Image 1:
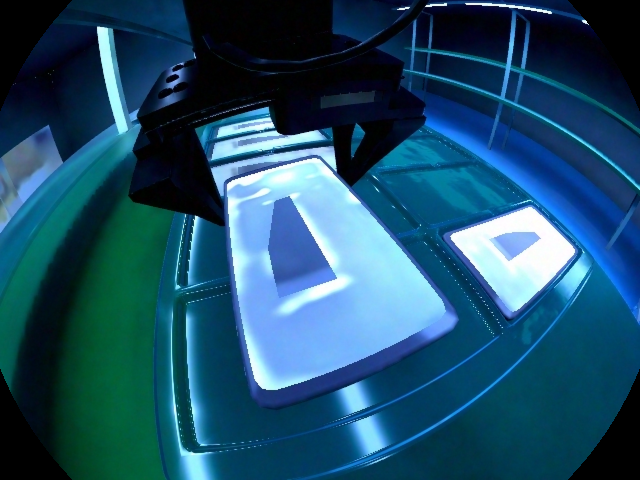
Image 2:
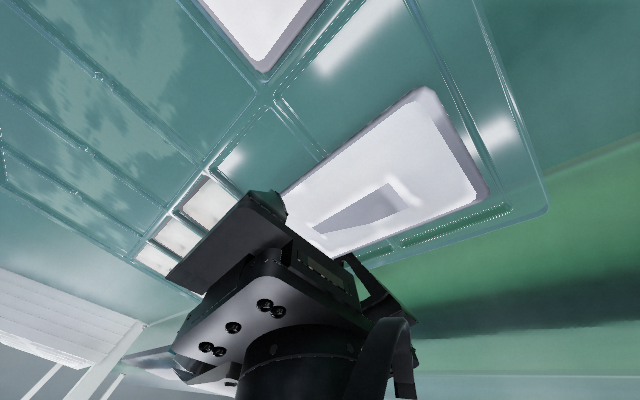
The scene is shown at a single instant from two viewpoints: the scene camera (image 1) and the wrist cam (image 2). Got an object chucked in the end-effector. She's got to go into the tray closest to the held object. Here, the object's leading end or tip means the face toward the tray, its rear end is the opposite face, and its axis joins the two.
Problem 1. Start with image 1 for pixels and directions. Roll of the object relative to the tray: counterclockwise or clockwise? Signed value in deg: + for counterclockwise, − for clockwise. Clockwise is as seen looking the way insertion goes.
2
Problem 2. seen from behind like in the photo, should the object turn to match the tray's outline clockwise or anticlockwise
clockwise
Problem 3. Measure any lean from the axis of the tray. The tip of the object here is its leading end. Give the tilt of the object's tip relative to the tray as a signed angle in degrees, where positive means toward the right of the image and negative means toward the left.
+5°
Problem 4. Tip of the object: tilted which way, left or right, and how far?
5° to the right
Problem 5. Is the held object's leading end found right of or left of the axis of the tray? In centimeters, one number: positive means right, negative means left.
-0.48
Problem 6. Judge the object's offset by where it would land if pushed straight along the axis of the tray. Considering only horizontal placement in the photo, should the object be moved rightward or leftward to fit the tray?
It should be moved rightward.
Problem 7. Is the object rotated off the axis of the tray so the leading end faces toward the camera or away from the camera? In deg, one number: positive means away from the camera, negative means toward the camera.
-1
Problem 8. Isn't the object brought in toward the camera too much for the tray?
No
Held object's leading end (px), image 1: [300, 229]
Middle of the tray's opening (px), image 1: [310, 260]
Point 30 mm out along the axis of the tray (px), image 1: [308, 224]
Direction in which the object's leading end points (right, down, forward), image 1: [0.09, 0.72, 0.69]
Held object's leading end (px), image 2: [341, 210]
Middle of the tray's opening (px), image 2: [343, 187]
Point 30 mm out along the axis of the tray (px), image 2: [340, 208]
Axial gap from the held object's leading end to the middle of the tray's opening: 2.57 cm
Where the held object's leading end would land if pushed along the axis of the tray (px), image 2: [344, 192]
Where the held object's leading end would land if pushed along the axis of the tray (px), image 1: [303, 259]
